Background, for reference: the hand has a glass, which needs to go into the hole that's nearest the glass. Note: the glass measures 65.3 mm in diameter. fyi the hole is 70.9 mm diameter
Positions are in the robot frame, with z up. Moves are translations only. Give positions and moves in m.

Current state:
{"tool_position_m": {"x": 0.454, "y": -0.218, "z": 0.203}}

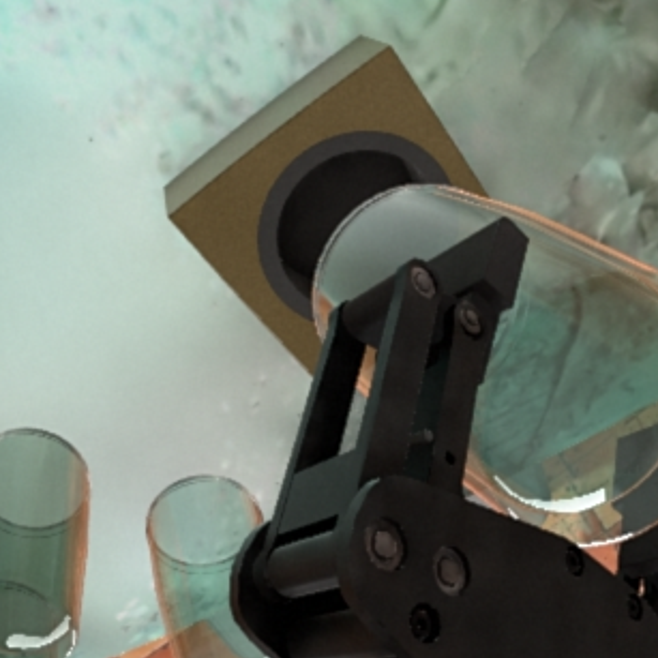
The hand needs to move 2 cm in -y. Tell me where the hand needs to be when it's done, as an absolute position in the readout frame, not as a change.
{"x": 0.454, "y": -0.238, "z": 0.203}
